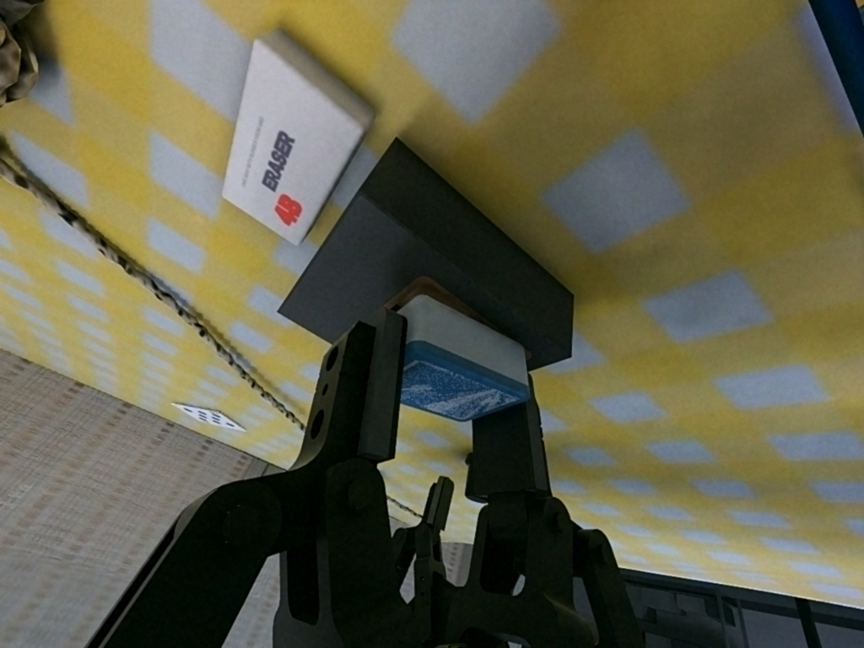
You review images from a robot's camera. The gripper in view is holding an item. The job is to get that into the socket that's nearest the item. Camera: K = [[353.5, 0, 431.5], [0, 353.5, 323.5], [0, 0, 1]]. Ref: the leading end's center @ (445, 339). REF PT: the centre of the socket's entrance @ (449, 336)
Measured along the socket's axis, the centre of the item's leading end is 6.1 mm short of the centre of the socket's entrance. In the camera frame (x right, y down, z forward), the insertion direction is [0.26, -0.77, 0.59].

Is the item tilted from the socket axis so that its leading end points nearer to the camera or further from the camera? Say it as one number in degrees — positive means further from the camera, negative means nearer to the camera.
-2

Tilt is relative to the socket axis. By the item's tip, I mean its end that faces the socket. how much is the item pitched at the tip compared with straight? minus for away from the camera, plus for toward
+2°

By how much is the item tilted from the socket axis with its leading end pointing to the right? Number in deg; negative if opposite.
-14

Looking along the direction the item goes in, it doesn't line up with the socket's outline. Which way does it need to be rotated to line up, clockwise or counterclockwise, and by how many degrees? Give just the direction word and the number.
counterclockwise 2

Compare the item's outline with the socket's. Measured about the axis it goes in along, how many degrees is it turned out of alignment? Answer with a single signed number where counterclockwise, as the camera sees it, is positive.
-2 degrees

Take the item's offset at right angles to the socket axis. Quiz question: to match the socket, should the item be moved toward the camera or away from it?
Away from it

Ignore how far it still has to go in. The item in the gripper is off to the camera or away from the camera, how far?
To the camera, 7 mm.

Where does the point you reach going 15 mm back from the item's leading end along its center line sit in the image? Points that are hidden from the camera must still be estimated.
(444, 382)

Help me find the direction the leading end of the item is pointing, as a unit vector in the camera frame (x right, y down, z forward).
[0.04, -0.83, 0.56]

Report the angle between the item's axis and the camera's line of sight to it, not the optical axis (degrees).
58 degrees

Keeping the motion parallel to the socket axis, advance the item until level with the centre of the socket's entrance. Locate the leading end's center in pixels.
(449, 324)

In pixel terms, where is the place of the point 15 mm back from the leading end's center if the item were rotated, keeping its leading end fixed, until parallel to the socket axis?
(432, 379)

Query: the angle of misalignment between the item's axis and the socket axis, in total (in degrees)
14 degrees
